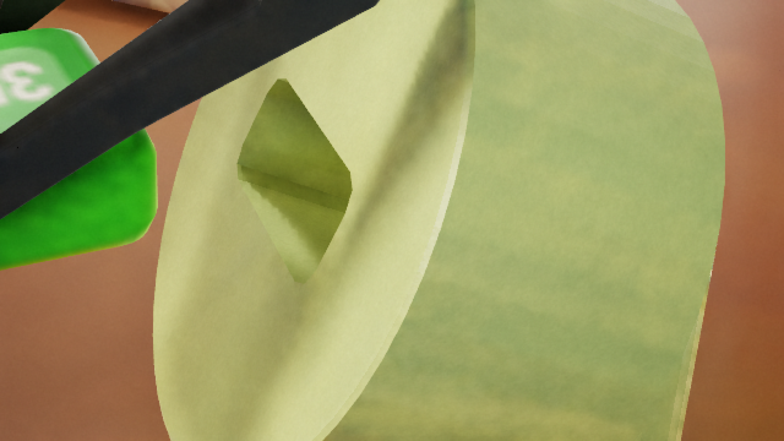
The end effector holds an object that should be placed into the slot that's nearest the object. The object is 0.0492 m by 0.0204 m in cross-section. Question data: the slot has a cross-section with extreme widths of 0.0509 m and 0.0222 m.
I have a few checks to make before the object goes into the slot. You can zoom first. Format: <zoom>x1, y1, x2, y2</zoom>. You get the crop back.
<zoom>20, 0, 420, 400</zoom>
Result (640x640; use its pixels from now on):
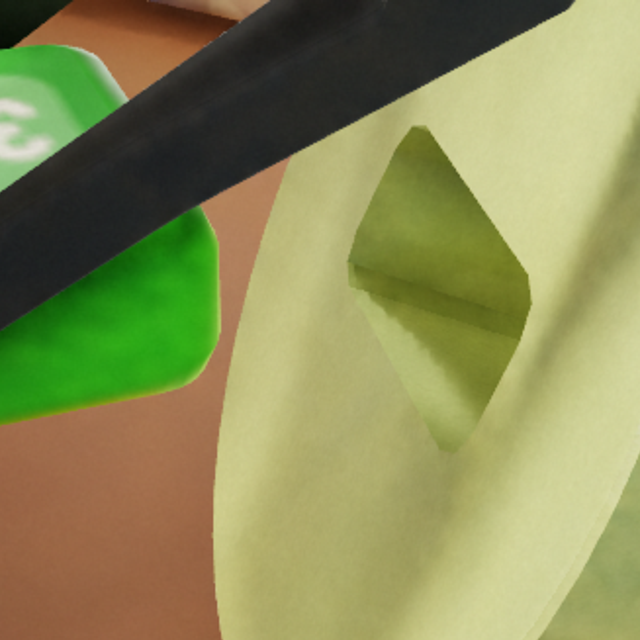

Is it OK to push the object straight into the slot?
Not yet. Swing the object's rear end 27° toward the top of the picture and 2° nearer to the camera, pivoting on its leading end. Roll it 3° anticlockwise, as seen from its rear end. Shift the object 1 mm further from the camera. Then push it straight in.

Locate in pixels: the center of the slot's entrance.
x=432, y=280

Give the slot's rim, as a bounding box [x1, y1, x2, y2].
[338, 109, 543, 473]

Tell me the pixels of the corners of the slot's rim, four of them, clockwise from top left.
x=414, y=109, x=543, y=296, x=452, y=473, x=338, y=267

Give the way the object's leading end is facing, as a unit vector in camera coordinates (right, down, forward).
[0.90, -0.19, 0.39]

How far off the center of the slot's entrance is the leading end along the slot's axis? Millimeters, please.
33 mm

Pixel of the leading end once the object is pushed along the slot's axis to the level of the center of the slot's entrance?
x=436, y=287

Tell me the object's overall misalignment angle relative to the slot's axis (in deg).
27°
